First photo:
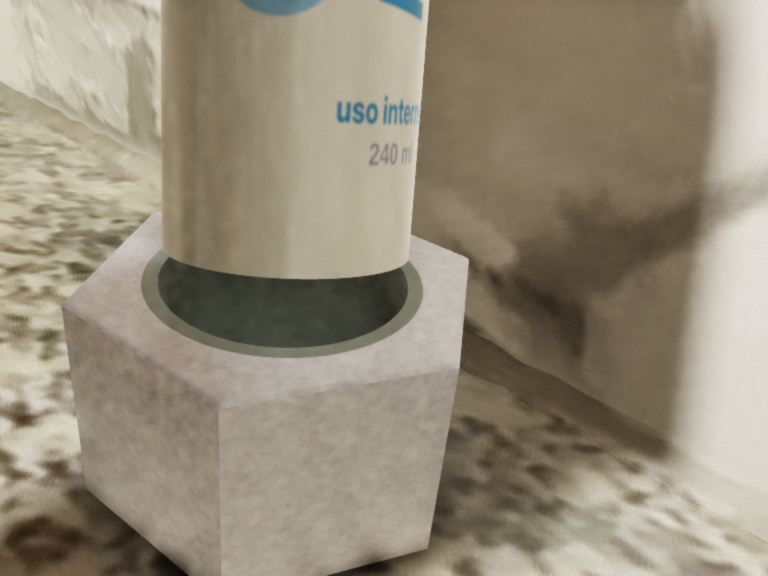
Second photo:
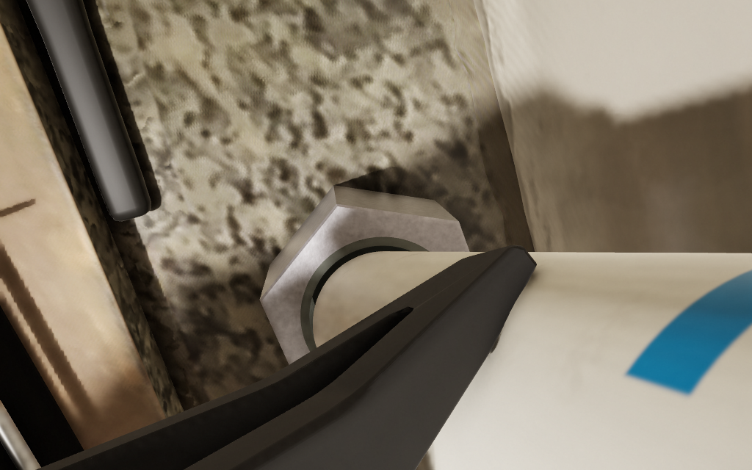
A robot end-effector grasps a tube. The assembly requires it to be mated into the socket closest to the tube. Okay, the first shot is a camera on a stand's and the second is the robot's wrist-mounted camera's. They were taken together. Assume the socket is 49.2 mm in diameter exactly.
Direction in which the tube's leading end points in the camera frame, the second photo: [-0.20, 0.02, 0.98]
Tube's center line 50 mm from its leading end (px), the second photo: [426, 344]
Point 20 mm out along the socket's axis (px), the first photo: [289, 184]
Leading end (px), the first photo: [287, 248]
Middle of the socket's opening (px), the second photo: [381, 315]
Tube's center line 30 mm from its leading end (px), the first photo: [293, 90]
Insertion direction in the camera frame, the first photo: [-0.09, 0.86, 0.50]
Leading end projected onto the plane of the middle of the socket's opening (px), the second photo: [381, 315]
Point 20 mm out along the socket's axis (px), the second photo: [387, 336]
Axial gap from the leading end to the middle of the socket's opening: 7 mm
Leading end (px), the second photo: [383, 322]
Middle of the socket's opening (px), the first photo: [285, 277]
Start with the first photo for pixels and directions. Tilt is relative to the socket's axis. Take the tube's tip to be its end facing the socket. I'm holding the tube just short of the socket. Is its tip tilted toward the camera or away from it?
Toward the camera.
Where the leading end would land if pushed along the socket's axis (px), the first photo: [286, 277]
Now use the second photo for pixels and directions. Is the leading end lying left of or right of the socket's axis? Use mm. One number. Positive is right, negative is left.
0
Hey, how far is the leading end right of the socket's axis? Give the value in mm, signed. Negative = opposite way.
0
